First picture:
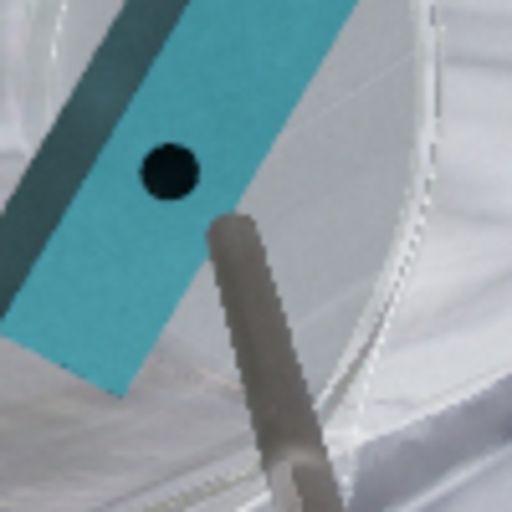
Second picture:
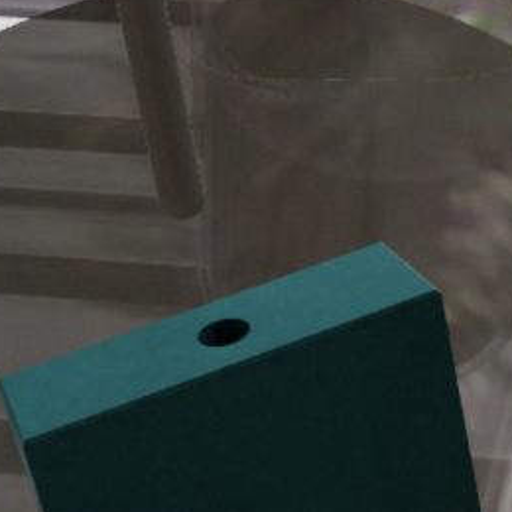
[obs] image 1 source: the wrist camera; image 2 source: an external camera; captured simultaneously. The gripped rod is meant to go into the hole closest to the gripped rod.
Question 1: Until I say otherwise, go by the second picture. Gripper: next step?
Tilt the gripped rod's rear end 2 degrees left and 2 degrees closer to the camera, pivoting on its leading end. Move the gripped rod 1 mm right and 6 mm closer to the camera. Then guide it straight in.
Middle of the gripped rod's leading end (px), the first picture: [230, 231]
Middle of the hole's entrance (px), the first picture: [169, 172]
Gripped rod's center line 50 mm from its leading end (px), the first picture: [278, 401]
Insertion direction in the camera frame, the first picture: [-0.16, -0.19, 0.97]
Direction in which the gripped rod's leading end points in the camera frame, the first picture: [-0.16, -0.24, 0.96]
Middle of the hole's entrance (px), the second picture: [223, 332]
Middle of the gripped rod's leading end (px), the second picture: [185, 218]
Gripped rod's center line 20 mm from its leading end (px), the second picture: [151, 53]
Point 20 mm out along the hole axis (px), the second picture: [184, 176]
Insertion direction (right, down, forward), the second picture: [0.23, 0.89, 0.39]
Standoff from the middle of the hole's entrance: 12 mm
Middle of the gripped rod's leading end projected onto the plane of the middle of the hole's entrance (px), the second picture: [209, 309]
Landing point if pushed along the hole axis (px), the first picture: [221, 204]
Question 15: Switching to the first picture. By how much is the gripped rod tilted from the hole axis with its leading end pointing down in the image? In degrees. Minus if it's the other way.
-3
